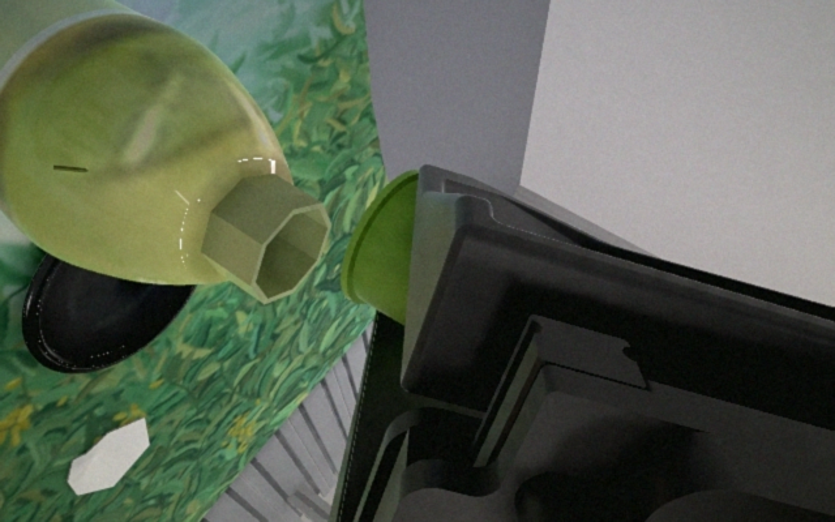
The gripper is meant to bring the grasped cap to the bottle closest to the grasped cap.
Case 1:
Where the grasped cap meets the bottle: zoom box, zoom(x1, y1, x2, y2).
zoom(130, 0, 510, 380)
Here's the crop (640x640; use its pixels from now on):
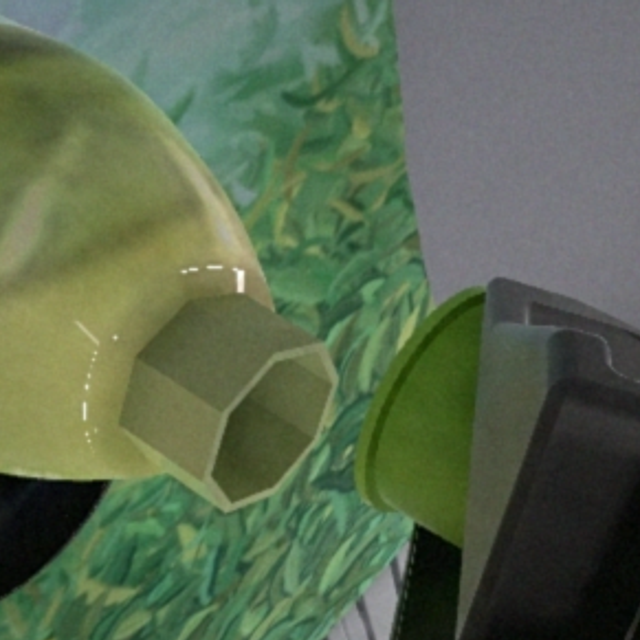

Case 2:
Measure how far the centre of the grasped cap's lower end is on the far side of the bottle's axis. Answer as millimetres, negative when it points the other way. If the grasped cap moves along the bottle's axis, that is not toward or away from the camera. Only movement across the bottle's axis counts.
+0.7

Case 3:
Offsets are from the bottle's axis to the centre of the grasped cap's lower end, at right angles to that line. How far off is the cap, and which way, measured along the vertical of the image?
14.6 mm toward the top

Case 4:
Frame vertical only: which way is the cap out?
Toward the top

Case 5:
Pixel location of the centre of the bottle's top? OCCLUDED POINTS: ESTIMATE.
(274,428)

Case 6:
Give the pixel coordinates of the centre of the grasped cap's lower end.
(434,399)

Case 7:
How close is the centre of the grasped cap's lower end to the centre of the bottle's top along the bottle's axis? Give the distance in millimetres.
17.3 mm

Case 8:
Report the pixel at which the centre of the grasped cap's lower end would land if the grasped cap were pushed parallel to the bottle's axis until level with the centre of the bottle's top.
(333,339)

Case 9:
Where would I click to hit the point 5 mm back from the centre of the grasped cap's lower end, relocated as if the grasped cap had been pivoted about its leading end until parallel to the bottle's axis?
(464,417)
